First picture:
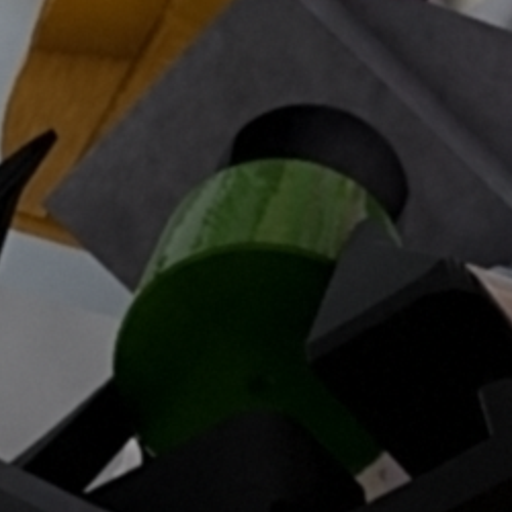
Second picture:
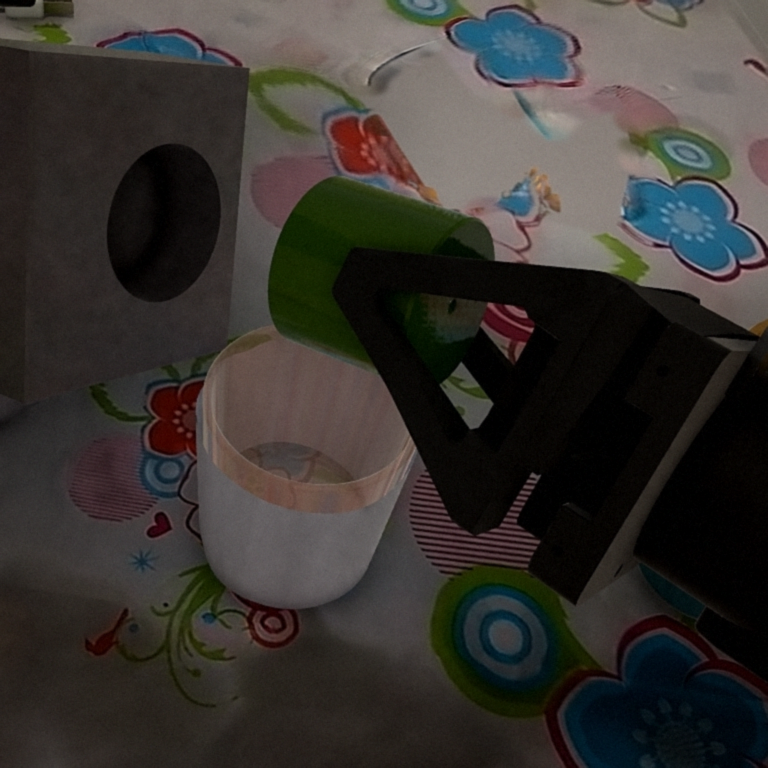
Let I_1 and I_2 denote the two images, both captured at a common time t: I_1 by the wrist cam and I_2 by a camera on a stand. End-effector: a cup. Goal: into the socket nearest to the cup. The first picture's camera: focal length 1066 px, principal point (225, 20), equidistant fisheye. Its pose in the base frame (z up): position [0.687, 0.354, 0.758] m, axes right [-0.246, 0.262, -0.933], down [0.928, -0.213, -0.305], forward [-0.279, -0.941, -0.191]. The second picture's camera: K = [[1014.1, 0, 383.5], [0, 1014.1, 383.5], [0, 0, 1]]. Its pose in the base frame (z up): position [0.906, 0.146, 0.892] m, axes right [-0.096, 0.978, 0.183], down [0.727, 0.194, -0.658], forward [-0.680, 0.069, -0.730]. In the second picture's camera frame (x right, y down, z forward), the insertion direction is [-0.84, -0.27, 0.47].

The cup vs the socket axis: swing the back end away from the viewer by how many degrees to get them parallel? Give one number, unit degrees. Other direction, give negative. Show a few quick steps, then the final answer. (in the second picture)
If it were straight, the cup would be seen about 56° from end-on
It's seen about 59° from end-on
Its back end leans 59 - 56 = 3° away from the viewer, so its leading end points toward the viewer
Final answer: -3
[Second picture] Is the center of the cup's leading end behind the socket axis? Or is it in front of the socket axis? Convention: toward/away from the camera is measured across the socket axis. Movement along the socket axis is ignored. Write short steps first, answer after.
The second picture: leading end at (321, 261), socket at (167, 224)
The first picture: leading end at (280, 277), socket at (309, 200)
Let g be the gap along the axis, d the offset away from the second picture's camera, and s the offset downward in the second picture
s ≈ -1.5 mm
In the second picture it looks 46.5 mm out along the axis: 0.74 g + 0.67 d = 46.5
In the first picture it looks 17.1 mm out along the axis: 0.32 g - 0.74 d + 0.6 s = 17.1
Solving: g = 61.0 mm, d = 2.0 mm
Final answer: behind
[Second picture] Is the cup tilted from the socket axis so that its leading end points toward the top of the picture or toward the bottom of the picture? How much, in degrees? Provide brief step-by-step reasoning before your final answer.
Leading end at (321, 261)
30 mm back along its center line: (405, 290)
If it were straight, that would be at (406, 283)
The difference has a component of 7.0 px toward the bottom of the picture
At about 3.49 px/mm, that's 7.0 / 3.49 = 2.0 mm
Its back end leans asin(2.0 / 30) = 4° that way, so its leading end points toward the top of the picture
Final answer: up, 4°
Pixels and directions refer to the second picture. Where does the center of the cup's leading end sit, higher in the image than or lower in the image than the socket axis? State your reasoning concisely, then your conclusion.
Leading end at (321, 261), socket at (167, 224)
Gap along the axis ≈ 61.2 mm
Pushed straight in, it lands at (172, 221)
Its miss has a component of 4.4 px toward the top of the picture
Scale that way ≈ 3.05 px/mm
Offset = 4.4 / 3.05 = 1.4 mm
Final answer: higher
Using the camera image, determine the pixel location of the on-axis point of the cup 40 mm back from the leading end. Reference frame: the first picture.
(263, 368)
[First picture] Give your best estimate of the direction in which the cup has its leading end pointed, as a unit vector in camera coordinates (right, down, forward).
[0.12, -0.17, 0.98]
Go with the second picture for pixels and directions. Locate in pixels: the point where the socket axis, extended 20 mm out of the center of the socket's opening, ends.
(213, 236)
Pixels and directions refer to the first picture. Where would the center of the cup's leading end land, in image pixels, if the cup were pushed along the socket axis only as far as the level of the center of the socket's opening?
(312, 193)
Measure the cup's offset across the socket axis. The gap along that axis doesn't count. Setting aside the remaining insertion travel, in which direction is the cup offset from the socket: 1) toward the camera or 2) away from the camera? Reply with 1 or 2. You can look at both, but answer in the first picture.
1
